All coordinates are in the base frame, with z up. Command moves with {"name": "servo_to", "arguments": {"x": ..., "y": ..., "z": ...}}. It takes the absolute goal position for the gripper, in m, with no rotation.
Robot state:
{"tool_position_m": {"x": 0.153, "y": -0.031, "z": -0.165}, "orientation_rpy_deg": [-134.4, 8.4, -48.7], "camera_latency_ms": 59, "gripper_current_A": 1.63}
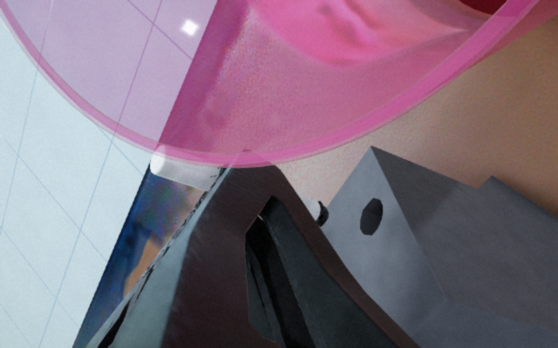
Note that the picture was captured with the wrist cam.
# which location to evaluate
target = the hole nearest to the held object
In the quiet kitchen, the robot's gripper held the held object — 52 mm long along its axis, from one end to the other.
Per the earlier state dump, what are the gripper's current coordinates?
{"x": 0.153, "y": -0.031, "z": -0.165}
